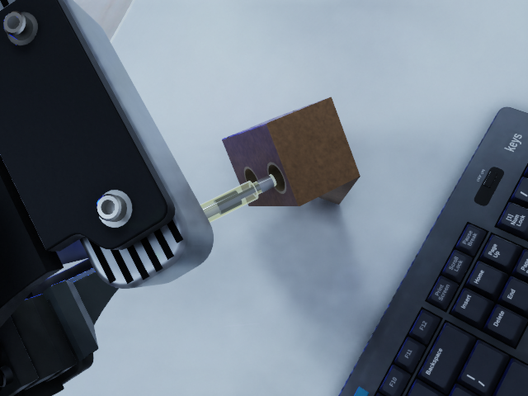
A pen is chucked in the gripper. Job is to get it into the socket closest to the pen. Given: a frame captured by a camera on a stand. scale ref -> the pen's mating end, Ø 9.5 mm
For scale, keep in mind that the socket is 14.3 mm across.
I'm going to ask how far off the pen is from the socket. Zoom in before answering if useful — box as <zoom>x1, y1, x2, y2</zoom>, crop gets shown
<zoom>210, 130, 310, 230</zoom>
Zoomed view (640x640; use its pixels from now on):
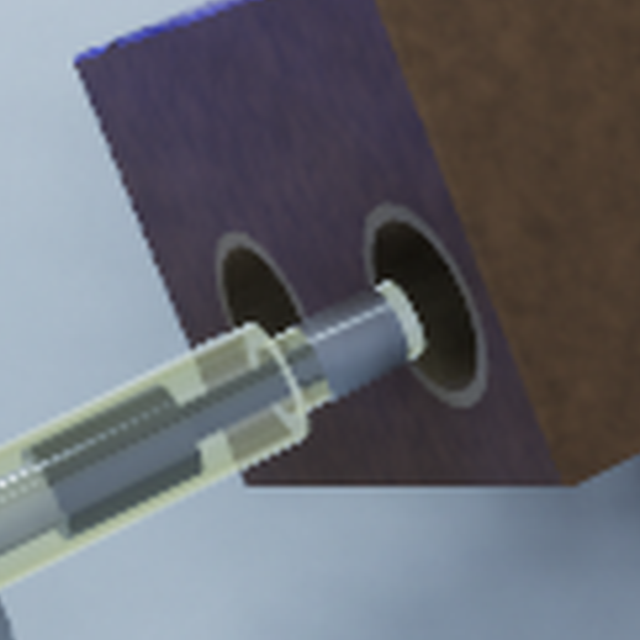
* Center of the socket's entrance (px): (424, 306)
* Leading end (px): (403, 317)
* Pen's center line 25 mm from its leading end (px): (117, 459)
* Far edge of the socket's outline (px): (389, 322)
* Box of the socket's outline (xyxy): [372, 218, 478, 391]
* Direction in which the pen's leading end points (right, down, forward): [0.86, -0.43, 0.28]
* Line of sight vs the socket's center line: 65.3 degrees
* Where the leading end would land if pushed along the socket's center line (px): (425, 307)
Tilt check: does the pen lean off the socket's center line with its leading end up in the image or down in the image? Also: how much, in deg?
Up, 1.5 degrees
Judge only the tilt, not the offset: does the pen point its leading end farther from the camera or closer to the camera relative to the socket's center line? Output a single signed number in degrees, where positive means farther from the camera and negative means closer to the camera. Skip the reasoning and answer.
-6.4
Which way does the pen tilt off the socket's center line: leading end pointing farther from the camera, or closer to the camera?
Closer
